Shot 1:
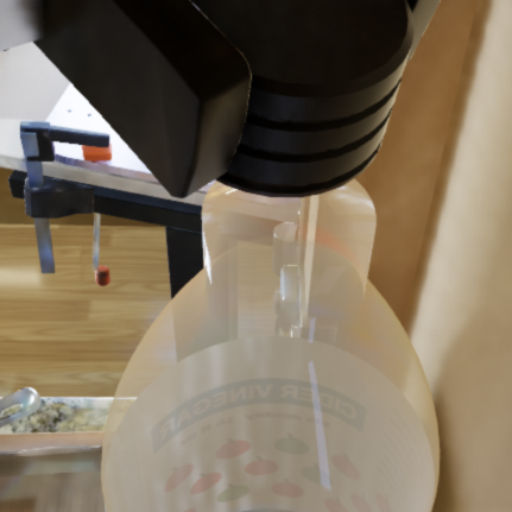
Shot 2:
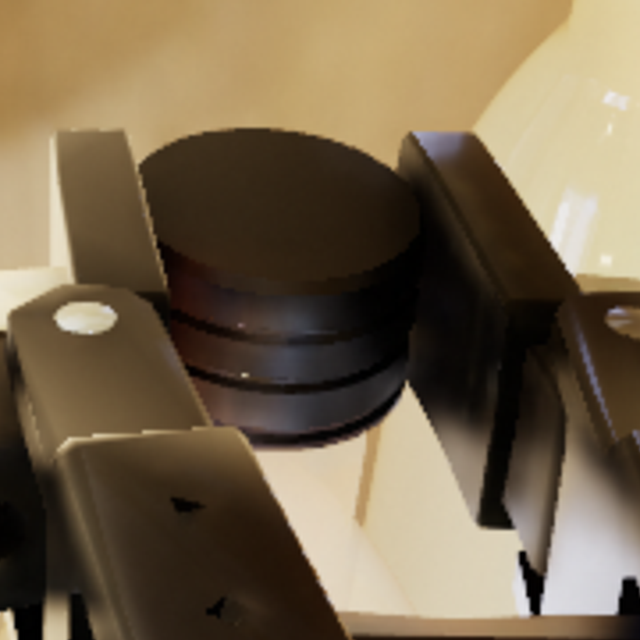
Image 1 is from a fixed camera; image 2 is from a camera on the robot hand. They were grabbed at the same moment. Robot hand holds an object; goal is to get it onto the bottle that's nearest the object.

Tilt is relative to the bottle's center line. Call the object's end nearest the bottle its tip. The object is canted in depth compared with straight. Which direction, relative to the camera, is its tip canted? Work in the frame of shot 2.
Toward the camera
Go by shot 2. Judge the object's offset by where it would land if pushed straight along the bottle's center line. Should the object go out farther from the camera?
Yes
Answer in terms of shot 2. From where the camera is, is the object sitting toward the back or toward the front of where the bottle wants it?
front
